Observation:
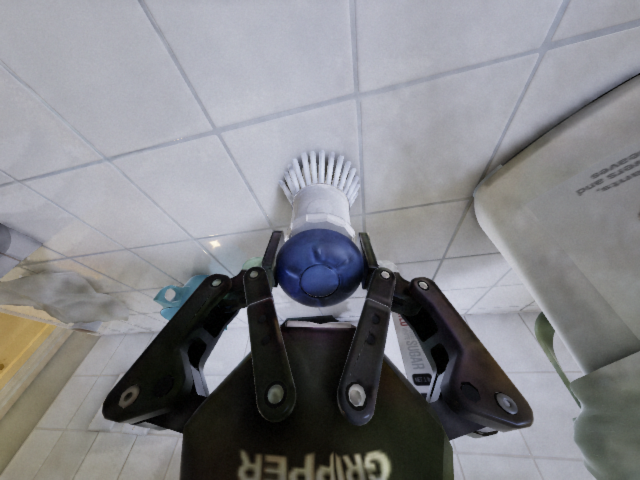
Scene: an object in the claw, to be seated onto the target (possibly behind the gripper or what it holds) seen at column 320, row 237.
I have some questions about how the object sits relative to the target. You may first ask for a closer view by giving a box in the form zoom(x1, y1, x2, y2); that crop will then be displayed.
zoom(230, 190, 380, 340)
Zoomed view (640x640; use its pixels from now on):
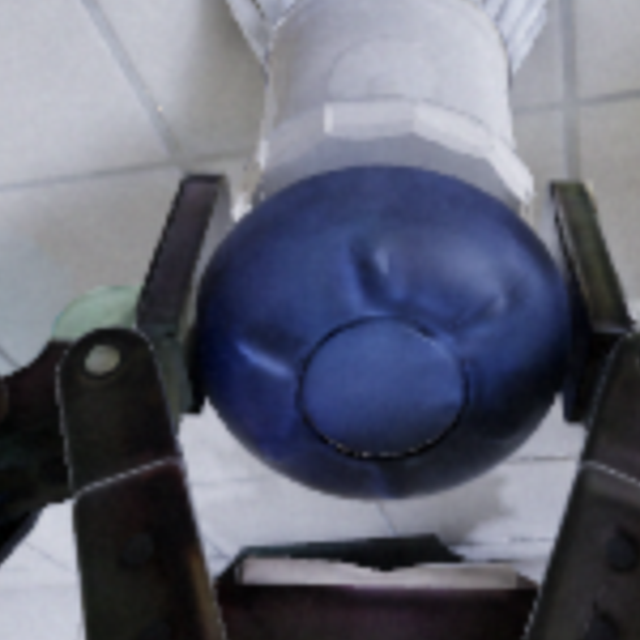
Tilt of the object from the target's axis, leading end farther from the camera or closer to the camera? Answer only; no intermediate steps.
farther
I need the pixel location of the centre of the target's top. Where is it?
(385, 204)
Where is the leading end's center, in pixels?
(381, 338)
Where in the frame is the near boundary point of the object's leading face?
(383, 162)
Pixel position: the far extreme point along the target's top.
(383, 289)
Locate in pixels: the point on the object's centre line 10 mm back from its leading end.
(381, 376)
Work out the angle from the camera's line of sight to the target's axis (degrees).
48°
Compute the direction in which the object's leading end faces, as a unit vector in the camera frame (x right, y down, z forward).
[0.00, -0.41, 0.91]
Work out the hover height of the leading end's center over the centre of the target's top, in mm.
28.0 mm
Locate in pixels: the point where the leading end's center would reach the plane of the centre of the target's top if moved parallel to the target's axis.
(384, 205)
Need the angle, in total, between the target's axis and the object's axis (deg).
25°
